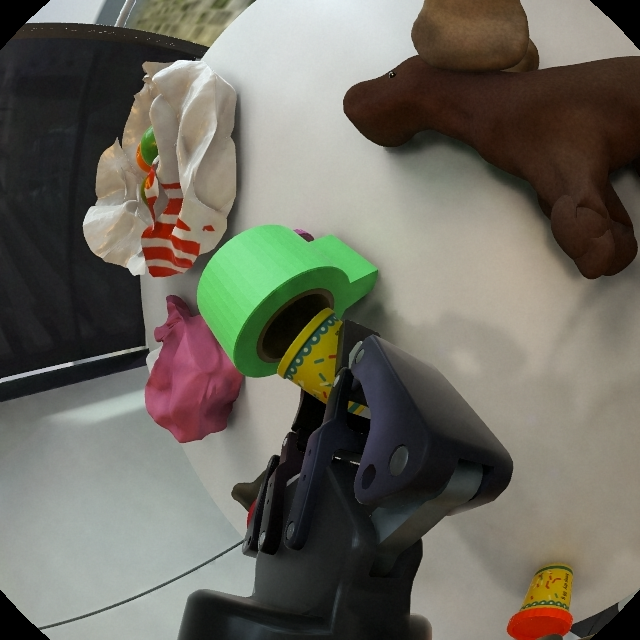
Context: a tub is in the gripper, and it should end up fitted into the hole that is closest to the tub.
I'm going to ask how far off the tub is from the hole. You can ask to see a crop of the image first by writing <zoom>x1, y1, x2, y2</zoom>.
<zoom>240, 260, 370, 390</zoom>
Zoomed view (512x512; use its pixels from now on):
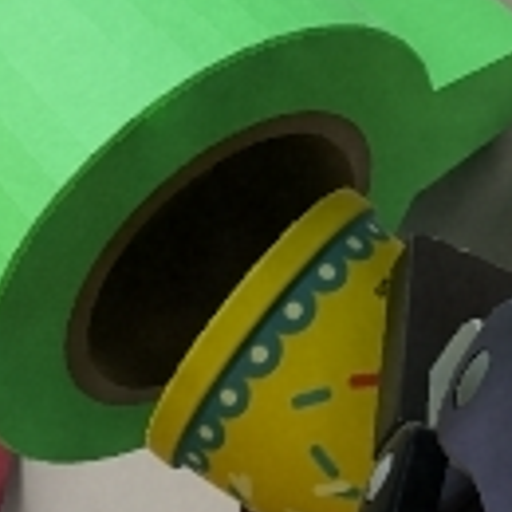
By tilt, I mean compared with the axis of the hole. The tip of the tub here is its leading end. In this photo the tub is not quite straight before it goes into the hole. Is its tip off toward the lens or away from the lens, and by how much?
Toward the lens, 15.8°
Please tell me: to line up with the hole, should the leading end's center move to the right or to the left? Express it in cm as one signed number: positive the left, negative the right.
-0.3
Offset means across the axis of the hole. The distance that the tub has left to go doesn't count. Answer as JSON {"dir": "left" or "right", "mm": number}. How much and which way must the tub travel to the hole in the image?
{"dir": "right", "mm": 3}
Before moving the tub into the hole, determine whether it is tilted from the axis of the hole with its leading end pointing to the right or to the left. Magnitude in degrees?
Left, 9.4°
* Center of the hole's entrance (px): (227, 268)
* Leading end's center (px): (250, 320)
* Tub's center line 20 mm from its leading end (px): (362, 407)
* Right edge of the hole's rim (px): (350, 156)
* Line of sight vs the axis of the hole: 61.8°
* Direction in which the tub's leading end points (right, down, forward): [-0.79, -0.60, 0.17]
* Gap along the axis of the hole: 0.9 cm
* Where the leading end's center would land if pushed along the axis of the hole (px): (214, 280)
